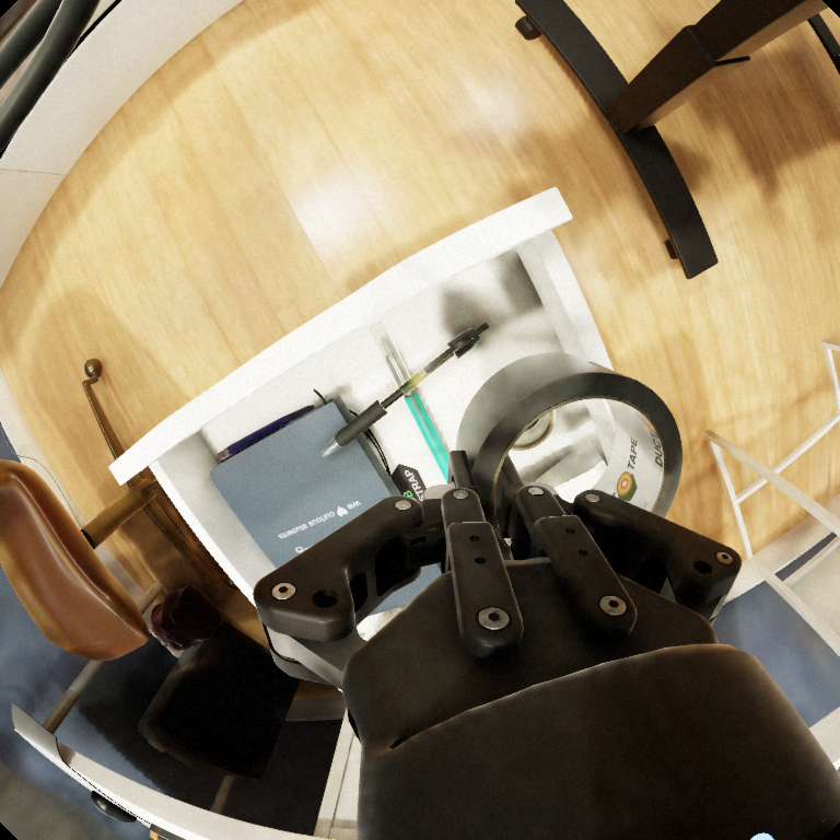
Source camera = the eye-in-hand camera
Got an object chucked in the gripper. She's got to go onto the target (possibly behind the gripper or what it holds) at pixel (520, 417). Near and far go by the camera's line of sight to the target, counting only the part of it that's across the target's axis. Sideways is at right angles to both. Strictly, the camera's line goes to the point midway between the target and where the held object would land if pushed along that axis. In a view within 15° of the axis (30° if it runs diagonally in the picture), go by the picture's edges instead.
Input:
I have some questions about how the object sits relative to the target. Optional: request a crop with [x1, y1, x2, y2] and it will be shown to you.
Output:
[420, 270, 740, 590]
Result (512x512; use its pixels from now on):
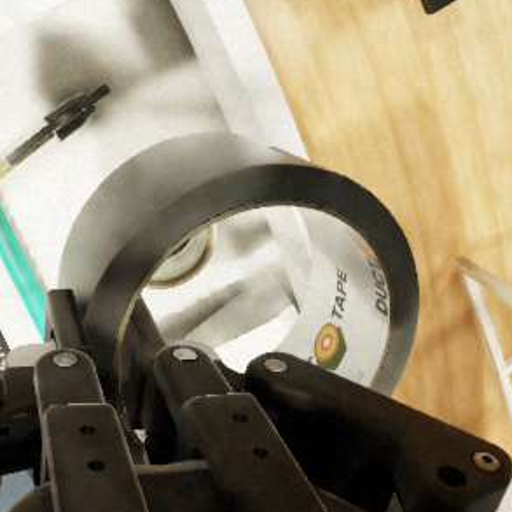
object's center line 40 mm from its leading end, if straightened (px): (236, 341)
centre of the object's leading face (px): (206, 281)
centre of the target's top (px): (161, 236)
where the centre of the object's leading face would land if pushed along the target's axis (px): (174, 220)
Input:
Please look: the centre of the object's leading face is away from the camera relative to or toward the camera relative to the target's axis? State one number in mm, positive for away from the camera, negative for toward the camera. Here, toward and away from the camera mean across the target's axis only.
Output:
-4
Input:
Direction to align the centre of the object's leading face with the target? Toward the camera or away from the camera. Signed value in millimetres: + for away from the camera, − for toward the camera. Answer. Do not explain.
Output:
4
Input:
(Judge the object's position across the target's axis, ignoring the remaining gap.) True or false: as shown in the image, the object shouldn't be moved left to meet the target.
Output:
False
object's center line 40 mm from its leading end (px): (252, 337)
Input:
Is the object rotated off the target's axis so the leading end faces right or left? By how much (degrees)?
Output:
left, 6.1°
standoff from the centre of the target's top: 63 mm
